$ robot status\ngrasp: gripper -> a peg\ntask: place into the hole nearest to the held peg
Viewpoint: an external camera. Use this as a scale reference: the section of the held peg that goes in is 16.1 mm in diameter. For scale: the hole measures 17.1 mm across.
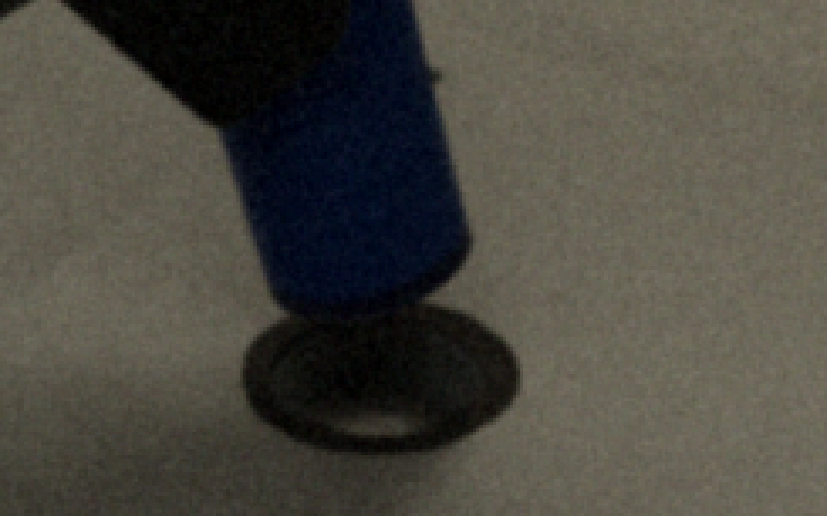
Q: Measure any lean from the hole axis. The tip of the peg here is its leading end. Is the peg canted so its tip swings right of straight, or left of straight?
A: Right
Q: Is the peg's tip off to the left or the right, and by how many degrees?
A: The right, 14°
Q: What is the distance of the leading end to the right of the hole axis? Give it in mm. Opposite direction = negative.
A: -0.5
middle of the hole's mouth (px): [376, 372]
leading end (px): [370, 266]
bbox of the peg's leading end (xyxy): [270, 209, 472, 326]
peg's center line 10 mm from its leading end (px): [339, 154]
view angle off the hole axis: 55°
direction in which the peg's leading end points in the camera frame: [0.29, 0.77, 0.57]
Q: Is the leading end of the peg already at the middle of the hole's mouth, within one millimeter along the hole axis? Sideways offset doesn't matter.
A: no
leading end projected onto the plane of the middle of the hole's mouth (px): [371, 372]
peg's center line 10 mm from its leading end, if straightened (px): [370, 152]
